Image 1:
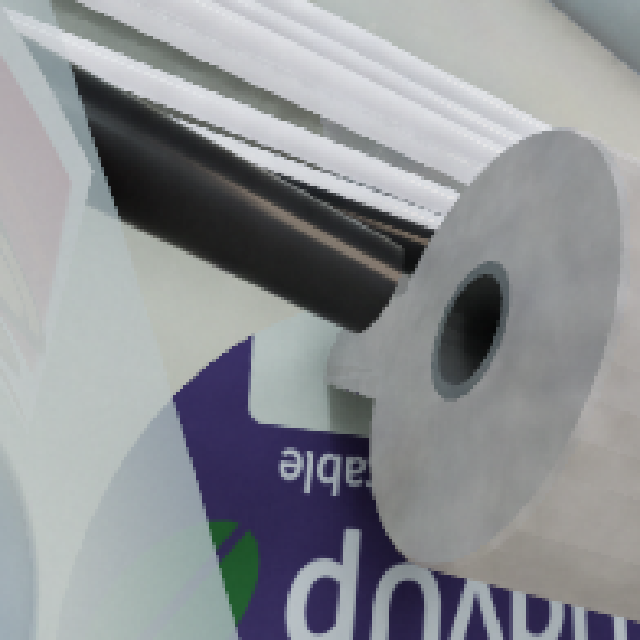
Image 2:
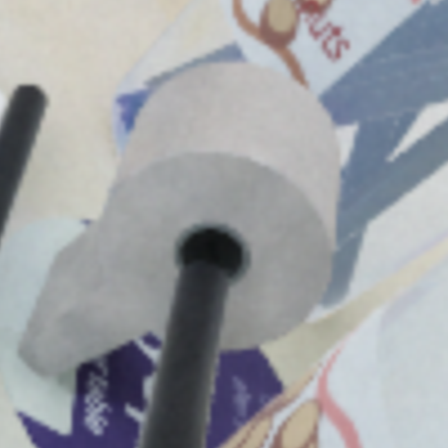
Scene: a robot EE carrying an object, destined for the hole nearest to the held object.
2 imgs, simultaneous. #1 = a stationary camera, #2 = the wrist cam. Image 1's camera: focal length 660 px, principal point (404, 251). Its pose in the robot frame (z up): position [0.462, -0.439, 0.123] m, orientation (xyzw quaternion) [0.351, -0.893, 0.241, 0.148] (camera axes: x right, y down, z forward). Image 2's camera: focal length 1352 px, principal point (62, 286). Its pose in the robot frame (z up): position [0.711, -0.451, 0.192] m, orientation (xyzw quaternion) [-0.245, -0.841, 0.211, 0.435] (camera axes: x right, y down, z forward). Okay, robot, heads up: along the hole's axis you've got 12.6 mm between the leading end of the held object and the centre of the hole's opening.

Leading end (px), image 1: (374, 288)
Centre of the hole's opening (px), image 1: (468, 329)
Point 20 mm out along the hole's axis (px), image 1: (313, 269)
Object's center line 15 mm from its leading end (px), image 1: (257, 227)
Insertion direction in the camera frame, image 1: [0.88, 0.37, 0.31]
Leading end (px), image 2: (202, 285)
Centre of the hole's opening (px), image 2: (211, 255)
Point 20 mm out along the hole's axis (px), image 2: (200, 305)
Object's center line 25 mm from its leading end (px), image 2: (191, 339)
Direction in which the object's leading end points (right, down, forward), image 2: [0.17, -0.43, 0.88]
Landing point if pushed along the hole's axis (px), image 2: (208, 254)
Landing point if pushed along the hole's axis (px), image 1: (467, 324)
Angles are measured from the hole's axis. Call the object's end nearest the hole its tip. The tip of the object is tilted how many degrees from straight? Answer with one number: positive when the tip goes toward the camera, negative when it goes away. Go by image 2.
-7°
